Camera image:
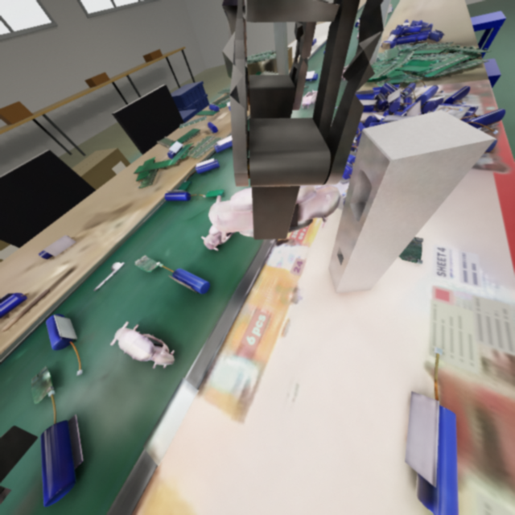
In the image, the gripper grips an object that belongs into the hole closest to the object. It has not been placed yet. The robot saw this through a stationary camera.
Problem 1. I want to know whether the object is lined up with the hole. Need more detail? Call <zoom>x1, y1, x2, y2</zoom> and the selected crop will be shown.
<zoom>140, 70, 390, 320</zoom>
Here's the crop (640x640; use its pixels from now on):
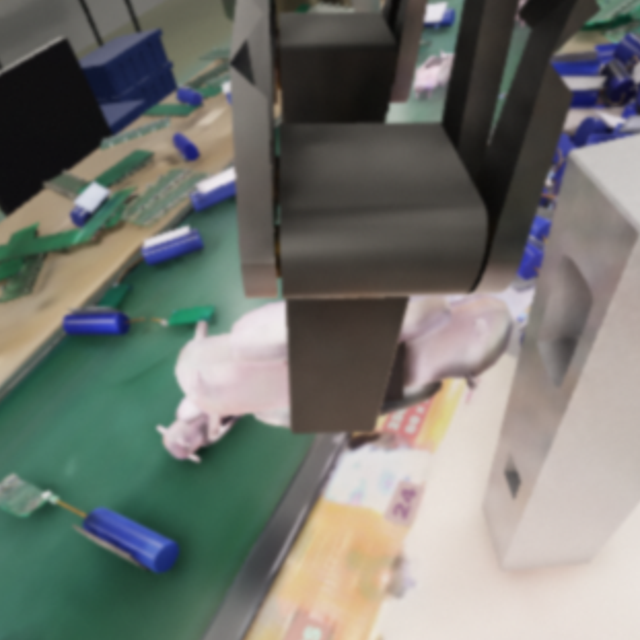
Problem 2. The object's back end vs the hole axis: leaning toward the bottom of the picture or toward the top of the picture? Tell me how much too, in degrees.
up, 1 degree
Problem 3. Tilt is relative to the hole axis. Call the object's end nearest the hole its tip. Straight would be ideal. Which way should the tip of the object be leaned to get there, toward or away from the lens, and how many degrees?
Toward the lens, 2°
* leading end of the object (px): [509, 333]
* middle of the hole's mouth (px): [561, 325]
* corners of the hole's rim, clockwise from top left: [563, 246], [596, 294], [558, 395], [535, 346]
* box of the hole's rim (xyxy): [535, 246, 596, 395]
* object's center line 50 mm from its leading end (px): [332, 360]
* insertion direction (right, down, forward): [0.98, -0.13, -0.17]
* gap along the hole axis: 12.9 mm
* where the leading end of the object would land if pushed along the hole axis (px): [558, 324]
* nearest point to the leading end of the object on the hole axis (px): [511, 334]
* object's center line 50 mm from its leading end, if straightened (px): [332, 364]
